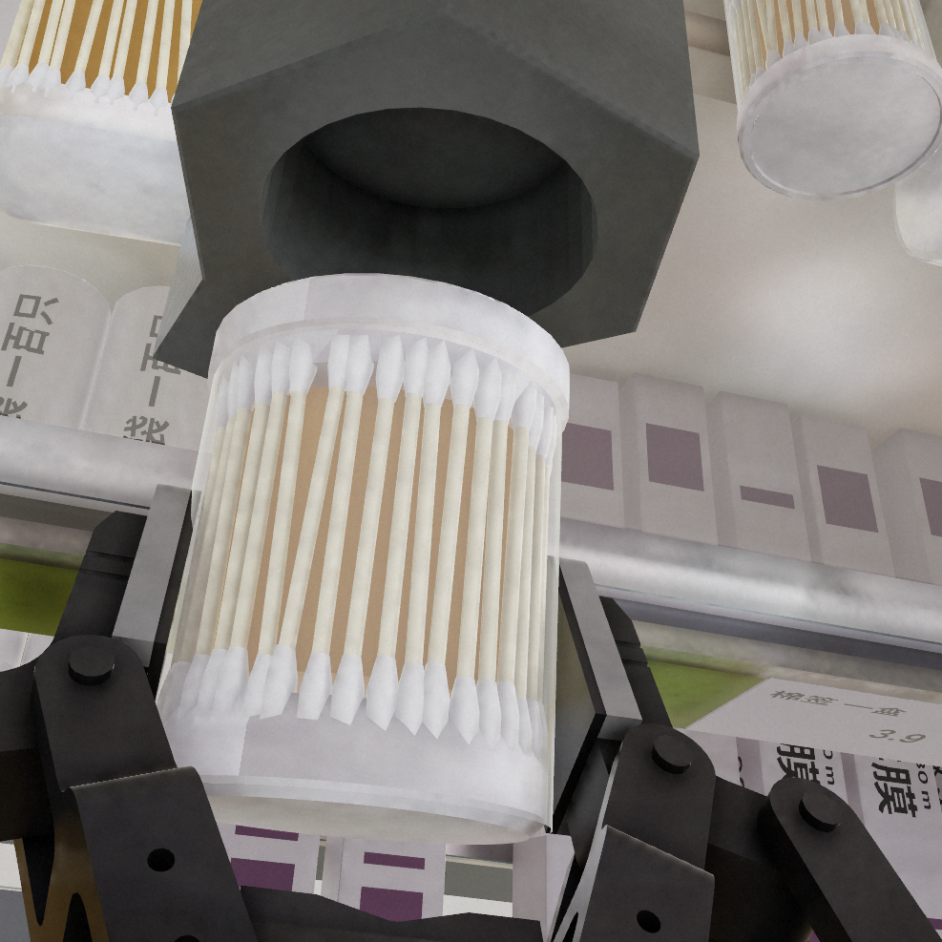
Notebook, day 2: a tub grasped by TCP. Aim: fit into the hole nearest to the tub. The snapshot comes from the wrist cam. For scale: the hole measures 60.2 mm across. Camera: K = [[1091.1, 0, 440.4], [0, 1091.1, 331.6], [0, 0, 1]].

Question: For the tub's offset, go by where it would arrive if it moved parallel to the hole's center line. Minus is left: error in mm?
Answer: -3.8 mm
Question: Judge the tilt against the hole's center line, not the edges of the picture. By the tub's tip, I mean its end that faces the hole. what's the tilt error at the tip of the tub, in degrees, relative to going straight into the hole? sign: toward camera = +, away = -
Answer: +6°
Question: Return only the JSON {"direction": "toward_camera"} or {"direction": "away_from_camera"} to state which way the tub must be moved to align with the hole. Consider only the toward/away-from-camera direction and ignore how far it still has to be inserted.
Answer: {"direction": "toward_camera"}
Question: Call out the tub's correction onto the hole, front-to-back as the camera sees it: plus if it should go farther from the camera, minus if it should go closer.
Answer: -5.7 mm
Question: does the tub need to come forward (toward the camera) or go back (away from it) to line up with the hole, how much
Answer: forward, 5.7 mm
